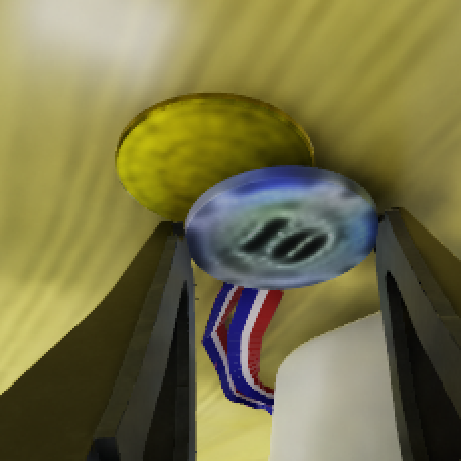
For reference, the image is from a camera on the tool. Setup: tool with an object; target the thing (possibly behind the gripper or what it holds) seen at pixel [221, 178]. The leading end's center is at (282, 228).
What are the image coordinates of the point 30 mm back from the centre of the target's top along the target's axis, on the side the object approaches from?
(222, 321)

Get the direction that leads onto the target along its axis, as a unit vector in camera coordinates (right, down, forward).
[-0.06, -0.86, 0.50]

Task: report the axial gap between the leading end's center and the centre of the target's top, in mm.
1

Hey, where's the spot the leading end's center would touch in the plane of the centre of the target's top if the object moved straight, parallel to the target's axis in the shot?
(282, 223)

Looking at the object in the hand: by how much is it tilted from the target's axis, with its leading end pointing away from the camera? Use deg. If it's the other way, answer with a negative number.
1

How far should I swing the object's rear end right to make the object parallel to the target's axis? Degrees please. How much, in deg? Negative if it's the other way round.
-1

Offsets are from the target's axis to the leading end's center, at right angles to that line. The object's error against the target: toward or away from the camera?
Away

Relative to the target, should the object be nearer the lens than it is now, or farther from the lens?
Nearer
